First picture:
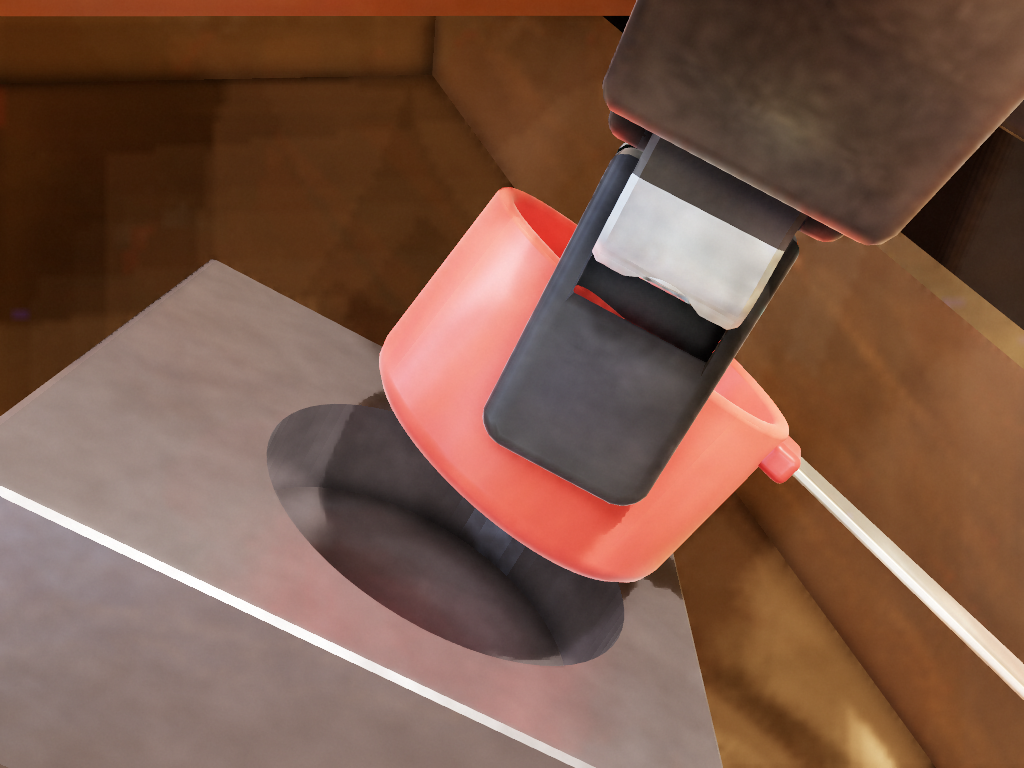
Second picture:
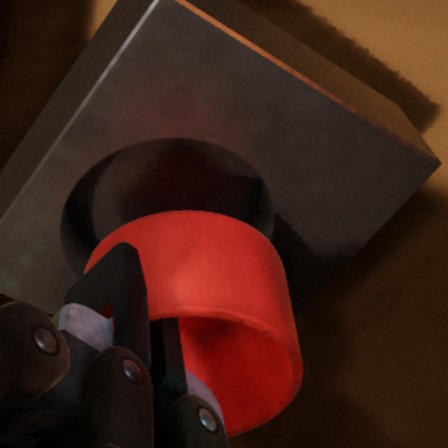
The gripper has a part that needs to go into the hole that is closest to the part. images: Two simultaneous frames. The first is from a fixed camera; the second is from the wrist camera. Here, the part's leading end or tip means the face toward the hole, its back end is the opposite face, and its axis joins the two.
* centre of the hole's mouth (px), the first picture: (453, 519)
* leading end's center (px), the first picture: (510, 462)
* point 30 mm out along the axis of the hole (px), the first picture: (556, 348)
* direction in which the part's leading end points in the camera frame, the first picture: [-0.62, 0.74, 0.26]
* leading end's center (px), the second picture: (184, 273)
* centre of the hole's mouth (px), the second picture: (168, 230)
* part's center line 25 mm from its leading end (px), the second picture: (186, 359)
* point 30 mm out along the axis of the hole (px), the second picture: (179, 312)
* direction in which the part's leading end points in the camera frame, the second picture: [-0.03, -0.59, 0.81]
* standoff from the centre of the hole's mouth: 9 mm
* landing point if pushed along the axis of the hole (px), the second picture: (180, 250)
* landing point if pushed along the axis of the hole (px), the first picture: (481, 510)
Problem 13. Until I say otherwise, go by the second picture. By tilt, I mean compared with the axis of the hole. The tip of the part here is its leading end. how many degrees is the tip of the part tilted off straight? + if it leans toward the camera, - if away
+8°
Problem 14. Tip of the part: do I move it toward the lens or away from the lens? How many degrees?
Away from the lens, 8°
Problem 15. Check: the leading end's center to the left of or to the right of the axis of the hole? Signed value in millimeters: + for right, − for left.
+2
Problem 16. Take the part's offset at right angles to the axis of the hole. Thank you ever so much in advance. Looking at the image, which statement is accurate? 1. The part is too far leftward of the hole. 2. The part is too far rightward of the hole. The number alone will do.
2
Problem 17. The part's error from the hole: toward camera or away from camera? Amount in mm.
Away from camera, 8 mm.
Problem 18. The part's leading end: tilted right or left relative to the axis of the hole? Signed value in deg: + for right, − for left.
+5
